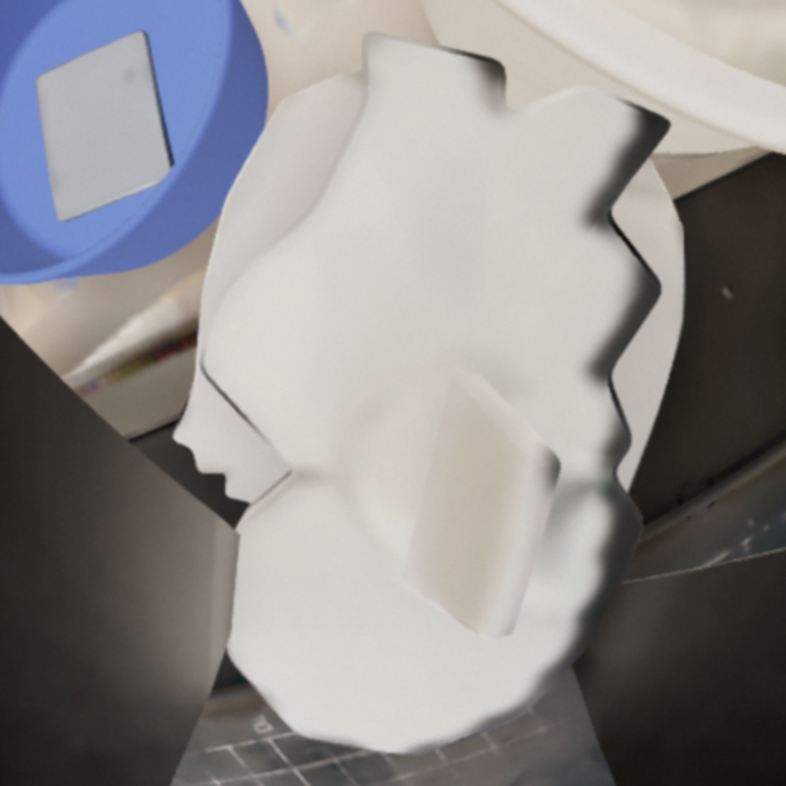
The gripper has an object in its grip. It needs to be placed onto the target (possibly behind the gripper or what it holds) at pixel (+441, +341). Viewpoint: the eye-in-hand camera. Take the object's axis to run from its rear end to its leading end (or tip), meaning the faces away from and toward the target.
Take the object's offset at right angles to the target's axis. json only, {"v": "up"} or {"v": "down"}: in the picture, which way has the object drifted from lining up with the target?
{"v": "down"}
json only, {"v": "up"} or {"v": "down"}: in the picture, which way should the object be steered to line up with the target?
{"v": "up"}
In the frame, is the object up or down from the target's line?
It's down from the line in the frame.
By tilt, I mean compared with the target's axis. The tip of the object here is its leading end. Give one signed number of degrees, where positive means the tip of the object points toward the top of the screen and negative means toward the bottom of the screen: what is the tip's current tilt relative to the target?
5.2
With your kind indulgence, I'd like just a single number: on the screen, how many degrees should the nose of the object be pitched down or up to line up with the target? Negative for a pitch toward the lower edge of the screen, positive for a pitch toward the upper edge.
-5.2°
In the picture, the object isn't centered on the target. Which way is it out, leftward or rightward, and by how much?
Leftward, 2.4 mm
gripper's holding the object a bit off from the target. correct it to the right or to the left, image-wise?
to the right
